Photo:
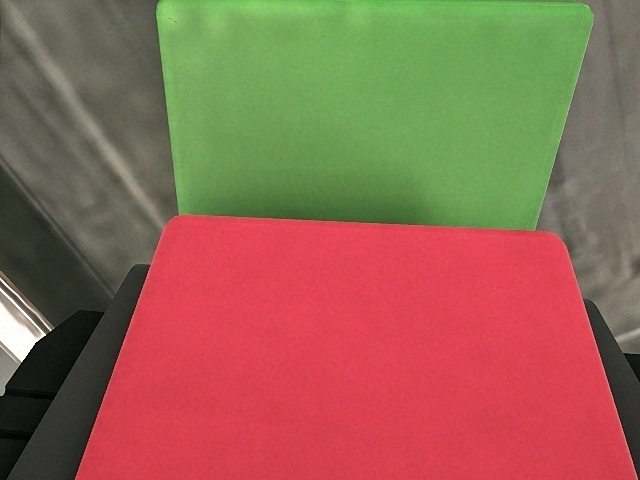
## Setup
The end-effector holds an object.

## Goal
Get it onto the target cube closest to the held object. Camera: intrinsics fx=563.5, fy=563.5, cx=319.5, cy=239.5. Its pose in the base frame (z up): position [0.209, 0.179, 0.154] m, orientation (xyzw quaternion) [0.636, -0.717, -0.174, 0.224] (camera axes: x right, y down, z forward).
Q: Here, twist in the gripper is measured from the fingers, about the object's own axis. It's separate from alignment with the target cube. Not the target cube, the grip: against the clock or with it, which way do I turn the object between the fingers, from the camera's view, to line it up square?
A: with
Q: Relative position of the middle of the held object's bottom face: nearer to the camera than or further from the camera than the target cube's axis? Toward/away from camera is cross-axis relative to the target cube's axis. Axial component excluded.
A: further
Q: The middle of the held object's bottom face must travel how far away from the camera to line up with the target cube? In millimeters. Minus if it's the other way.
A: -4
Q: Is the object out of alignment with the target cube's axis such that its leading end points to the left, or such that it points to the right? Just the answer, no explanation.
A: right
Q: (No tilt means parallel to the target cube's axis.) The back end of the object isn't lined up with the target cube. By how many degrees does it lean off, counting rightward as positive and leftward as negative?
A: -13°
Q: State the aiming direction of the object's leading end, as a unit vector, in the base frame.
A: [0.24, -0.19, -0.95]
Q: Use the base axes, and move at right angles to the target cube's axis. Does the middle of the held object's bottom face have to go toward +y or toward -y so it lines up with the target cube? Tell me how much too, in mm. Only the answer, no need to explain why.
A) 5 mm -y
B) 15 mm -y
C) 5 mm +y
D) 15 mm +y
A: A
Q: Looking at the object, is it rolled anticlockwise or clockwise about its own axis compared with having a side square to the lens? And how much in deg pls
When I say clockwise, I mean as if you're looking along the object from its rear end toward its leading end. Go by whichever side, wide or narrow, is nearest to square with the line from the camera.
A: clockwise, 1°
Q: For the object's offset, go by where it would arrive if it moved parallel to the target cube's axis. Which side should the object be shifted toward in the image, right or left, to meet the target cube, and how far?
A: Right, 6 mm
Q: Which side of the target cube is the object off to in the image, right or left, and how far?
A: Left, 6 mm
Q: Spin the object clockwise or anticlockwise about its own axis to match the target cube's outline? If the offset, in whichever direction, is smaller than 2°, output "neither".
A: clockwise
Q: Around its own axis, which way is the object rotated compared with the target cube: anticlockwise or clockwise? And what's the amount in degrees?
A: anticlockwise, 2°
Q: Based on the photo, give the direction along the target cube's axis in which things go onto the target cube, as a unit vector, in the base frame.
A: [0.00, 0.00, -1.00]
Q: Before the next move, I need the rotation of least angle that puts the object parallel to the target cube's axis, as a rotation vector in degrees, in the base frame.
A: [11, 14, 0]
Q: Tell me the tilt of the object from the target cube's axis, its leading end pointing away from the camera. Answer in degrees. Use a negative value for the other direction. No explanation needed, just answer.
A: -12
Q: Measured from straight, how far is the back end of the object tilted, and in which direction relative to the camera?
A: 12°, away from the camera
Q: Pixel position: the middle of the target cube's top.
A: (368, 205)
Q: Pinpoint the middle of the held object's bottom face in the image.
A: (354, 327)
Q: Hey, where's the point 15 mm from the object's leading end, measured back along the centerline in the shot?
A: (350, 460)
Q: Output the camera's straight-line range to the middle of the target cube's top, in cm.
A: 7.6 cm
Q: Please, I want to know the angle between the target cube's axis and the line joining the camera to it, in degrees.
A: 31°
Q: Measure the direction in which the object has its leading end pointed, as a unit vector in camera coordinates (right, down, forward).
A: [0.07, -0.73, 0.68]
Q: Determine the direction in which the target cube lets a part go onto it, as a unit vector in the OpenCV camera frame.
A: [-0.10, -0.53, 0.84]
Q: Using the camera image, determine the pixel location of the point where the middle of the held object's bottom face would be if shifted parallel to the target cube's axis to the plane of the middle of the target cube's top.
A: (335, 243)
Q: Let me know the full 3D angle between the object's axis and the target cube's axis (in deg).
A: 18°
